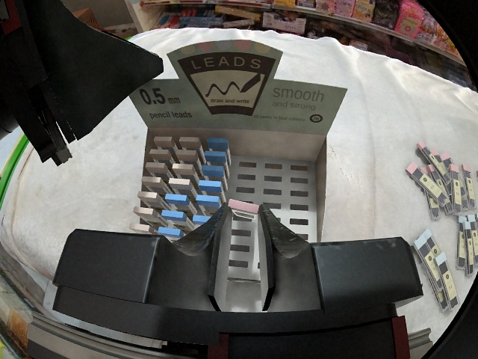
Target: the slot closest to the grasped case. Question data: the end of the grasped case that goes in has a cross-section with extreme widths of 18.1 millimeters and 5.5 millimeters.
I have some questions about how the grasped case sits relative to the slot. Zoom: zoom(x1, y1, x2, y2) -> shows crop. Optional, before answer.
zoom(200, 140, 300, 240)
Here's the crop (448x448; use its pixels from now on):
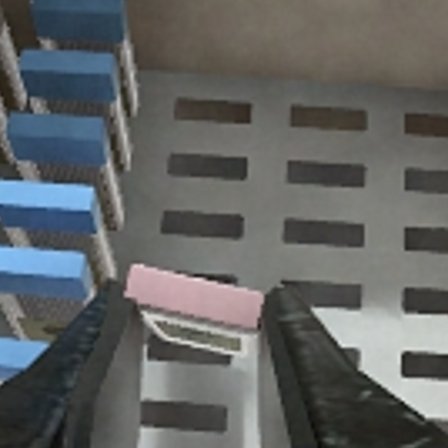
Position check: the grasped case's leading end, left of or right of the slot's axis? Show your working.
Leading end at (209, 336), slot at (189, 349)
Gap along the axis ≈ 8.1 mm
Pushed straight in, it lands at (210, 348)
Its miss has a component of 20.2 px right
Scale that way ≈ 4.88 px/mm
Offset = 20.2 / 4.88 = 4.1 mm
So: right
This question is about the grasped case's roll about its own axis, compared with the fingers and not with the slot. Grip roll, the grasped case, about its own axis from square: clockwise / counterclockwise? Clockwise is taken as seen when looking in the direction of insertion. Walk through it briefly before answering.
Across its leading end, its midline runs from (164, 326) to (253, 346)
Square in the fingers, that would run from (163, 335) to (254, 336)
So it's rolled about 12° clockwise
So: clockwise
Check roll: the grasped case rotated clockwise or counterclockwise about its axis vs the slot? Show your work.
Across its leading end, its midline runs from (164, 326) to (253, 346)
Matched to the slot, that would run from (163, 332) to (254, 339)
So it's rolled about 8° clockwise
So: clockwise
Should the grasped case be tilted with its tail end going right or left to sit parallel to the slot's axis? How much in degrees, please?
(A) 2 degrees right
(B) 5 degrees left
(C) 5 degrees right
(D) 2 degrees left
A
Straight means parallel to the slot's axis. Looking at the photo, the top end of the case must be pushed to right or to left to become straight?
right
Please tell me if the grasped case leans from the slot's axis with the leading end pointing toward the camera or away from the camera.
away
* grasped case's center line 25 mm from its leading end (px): (205, 326)
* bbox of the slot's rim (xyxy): [145, 332, 234, 367]
